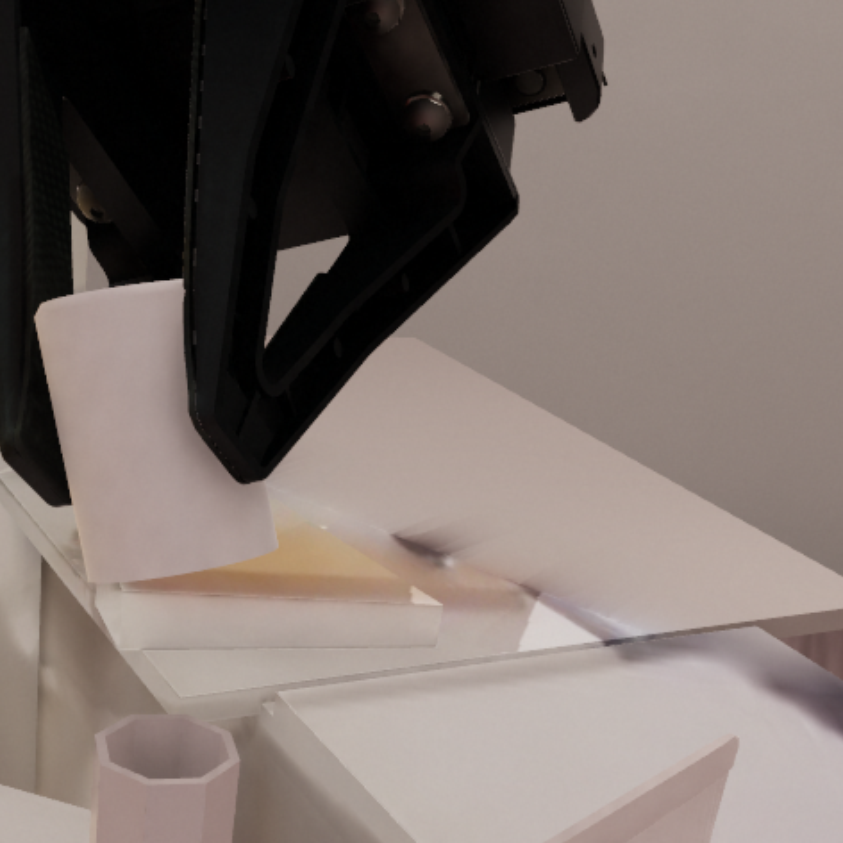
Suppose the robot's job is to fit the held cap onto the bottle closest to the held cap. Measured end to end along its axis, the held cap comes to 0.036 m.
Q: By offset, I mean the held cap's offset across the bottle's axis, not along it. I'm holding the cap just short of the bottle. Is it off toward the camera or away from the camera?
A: It's off away from the camera.

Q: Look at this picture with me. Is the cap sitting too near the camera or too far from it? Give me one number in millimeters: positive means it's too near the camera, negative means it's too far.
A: -5 mm

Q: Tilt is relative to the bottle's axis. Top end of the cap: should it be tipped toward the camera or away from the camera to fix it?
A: toward

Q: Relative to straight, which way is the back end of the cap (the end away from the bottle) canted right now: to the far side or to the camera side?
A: Far side

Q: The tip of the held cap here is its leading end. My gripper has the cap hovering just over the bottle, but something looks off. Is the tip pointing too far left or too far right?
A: Too far right.

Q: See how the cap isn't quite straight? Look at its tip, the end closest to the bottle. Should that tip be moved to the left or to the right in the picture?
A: Left

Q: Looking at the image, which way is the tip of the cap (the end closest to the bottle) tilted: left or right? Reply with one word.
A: right
